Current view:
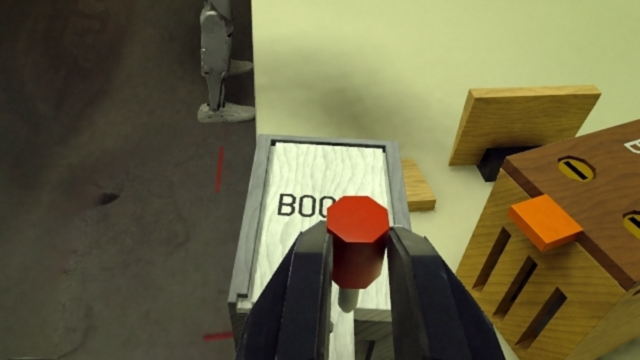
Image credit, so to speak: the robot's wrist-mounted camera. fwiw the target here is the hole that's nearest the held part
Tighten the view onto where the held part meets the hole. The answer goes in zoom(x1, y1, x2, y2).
zoom(260, 200, 420, 360)
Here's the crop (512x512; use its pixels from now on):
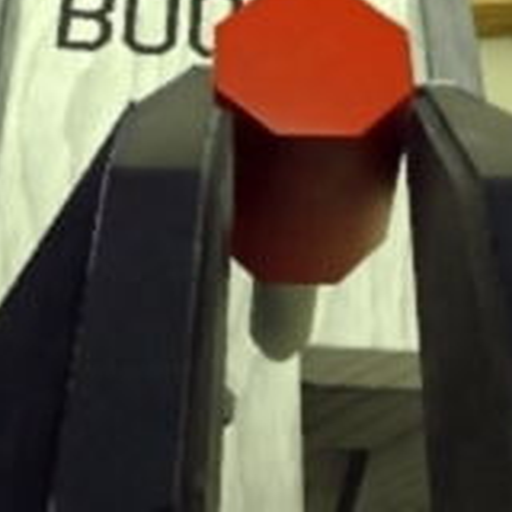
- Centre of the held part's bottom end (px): x=277, y=349
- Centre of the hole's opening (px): x=205, y=400
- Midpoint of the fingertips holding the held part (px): x=300, y=132
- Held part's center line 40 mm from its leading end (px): x=310, y=81
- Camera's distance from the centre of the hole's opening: 18.0 cm
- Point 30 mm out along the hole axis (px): x=222, y=252
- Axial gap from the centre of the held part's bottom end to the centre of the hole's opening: 30.0 mm
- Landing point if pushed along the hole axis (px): x=252, y=492
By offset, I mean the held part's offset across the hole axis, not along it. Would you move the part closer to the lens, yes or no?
No
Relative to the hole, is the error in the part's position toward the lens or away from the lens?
Toward the lens
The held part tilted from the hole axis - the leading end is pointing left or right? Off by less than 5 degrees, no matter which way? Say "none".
none
